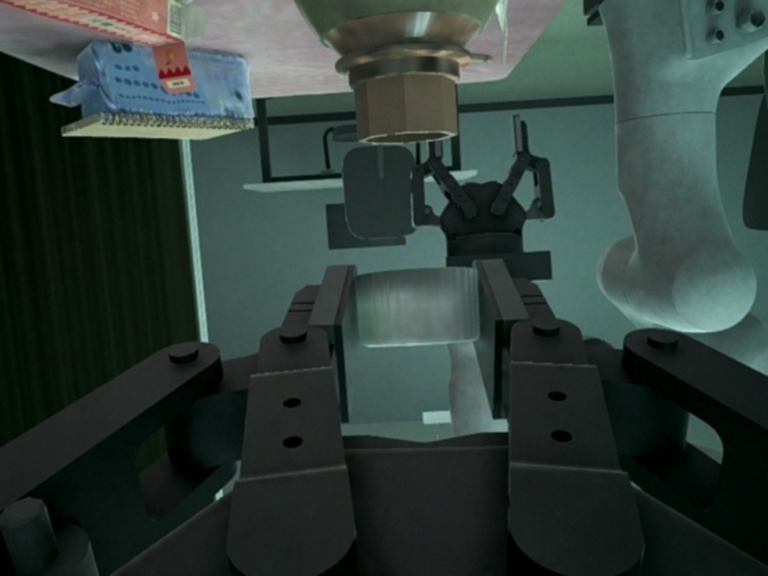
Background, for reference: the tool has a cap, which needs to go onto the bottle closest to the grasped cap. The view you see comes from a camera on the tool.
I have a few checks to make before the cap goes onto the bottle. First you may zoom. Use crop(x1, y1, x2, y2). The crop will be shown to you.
crop(200, 40, 540, 380)
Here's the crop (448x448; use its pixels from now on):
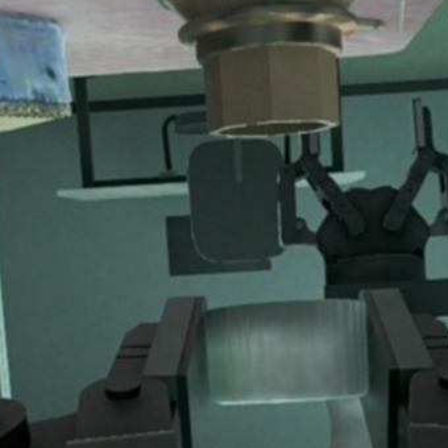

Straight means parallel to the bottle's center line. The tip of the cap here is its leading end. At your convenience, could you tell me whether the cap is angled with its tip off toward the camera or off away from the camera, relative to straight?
Away

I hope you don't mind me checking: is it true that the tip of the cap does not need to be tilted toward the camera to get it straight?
No

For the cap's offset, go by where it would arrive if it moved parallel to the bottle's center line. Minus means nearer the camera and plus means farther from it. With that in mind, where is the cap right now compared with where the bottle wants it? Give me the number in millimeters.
-5.0 mm

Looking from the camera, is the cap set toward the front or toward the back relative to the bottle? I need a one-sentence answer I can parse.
It is set toward the front.
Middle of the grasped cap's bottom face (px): (284, 307)
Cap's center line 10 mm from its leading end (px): (288, 363)
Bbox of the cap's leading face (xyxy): [204, 298, 366, 314]
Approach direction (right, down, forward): [-0.06, -0.99, -0.11]
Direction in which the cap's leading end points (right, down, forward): [-0.05, -1.00, 0.06]

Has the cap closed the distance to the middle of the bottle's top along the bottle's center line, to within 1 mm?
No
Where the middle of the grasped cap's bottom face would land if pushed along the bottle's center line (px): (274, 126)
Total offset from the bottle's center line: 5.0 mm
